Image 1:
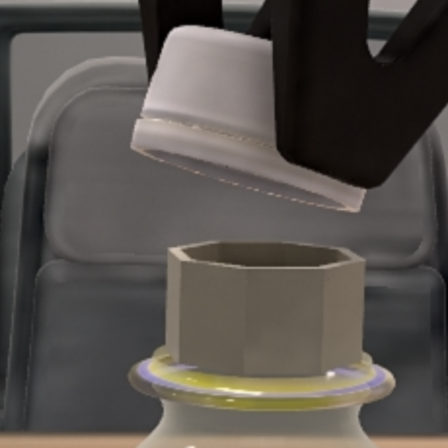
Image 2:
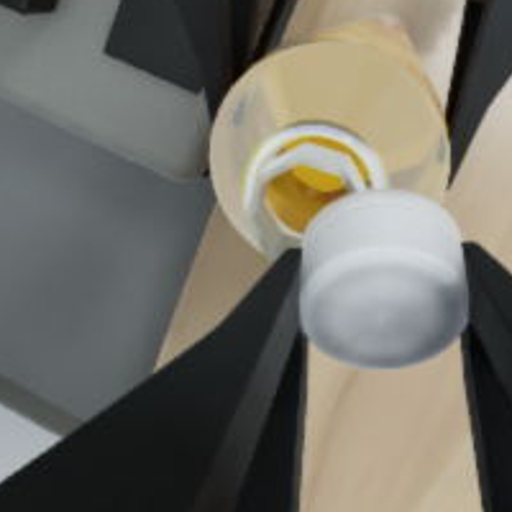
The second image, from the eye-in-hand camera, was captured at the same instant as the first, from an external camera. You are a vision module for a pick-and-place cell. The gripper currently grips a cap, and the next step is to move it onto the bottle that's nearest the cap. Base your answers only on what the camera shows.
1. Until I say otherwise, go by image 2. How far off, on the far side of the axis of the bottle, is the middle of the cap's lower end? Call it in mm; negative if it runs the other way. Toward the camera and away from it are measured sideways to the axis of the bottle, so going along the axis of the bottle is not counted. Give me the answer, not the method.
2
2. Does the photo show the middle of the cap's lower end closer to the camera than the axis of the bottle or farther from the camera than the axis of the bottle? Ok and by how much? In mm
2 mm farther
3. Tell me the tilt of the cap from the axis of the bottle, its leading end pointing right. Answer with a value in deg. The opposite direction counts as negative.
-6
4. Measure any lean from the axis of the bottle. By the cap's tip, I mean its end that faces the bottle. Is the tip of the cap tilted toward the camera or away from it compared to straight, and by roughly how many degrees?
Toward the camera, 17°
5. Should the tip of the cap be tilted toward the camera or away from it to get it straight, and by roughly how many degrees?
Away from the camera, 17°
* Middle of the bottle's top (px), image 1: (265, 254)
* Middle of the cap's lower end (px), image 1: (245, 179)
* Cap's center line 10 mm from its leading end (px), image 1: (266, 103)
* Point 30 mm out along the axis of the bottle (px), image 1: (273, 3)
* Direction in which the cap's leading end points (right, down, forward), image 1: [-0.26, 0.96, -0.05]
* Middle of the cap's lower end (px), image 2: (382, 256)
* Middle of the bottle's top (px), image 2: (305, 216)
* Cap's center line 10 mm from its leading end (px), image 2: (383, 293)
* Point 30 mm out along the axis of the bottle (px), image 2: (280, 281)
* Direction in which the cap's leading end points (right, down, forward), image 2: [0.00, -0.48, 0.88]
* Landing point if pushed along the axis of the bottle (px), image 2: (382, 242)
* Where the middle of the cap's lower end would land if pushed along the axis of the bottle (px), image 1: (243, 235)
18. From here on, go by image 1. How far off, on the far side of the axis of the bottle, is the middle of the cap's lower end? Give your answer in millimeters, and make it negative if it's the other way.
15
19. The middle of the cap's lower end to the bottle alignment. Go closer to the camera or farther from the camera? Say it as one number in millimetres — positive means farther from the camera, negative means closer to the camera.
-15
